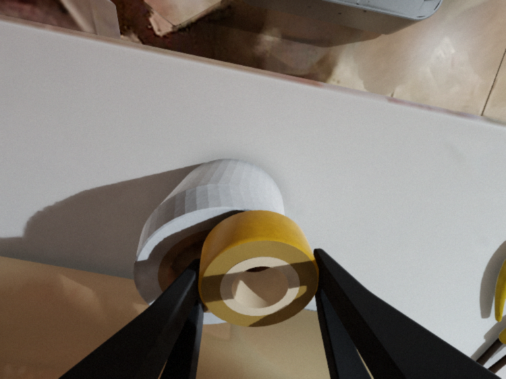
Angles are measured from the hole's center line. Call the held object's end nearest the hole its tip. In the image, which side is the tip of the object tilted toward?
Right

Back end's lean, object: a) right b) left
b

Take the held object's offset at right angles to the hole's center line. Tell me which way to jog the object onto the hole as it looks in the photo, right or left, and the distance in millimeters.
Left, 16.3 millimeters

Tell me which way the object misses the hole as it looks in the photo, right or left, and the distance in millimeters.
Right, 16.3 millimeters

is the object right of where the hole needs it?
yes

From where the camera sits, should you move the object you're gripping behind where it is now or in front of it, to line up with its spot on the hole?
Behind

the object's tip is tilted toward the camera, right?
no
